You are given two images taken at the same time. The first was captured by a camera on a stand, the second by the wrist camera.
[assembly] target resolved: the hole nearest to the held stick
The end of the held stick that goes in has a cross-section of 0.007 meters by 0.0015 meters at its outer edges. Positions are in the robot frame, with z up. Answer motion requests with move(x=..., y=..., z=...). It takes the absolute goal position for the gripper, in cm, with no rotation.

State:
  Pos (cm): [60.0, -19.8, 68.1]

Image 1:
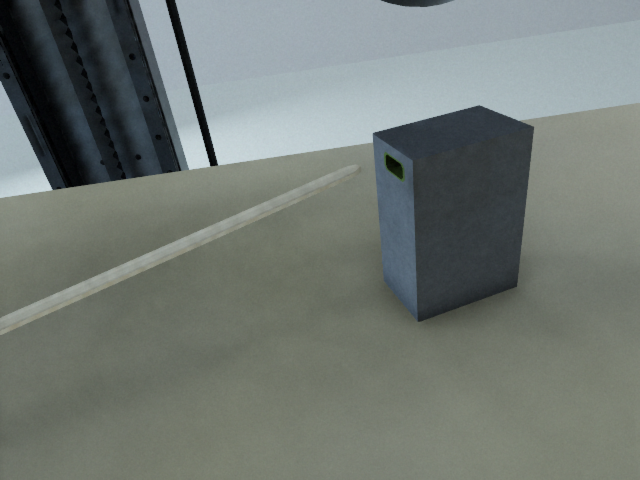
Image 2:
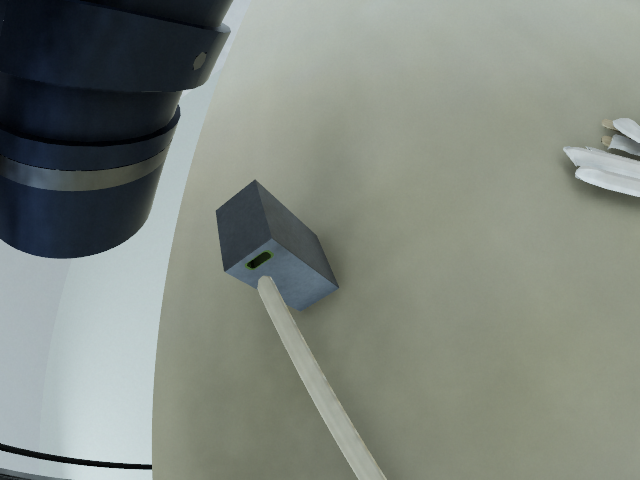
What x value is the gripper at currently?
60.0 cm
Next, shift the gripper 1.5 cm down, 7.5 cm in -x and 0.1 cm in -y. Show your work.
Now at [60.0, -19.8, 68.1]
Move by [-7.5, -0.1, -1.5]
x: 60.0 - 7.5 = 52.5
y: -19.8 - 0.1 = -19.9
z: 68.1 - 1.5 = 66.6
Answer: move(x=52.5, y=-19.9, z=66.6)
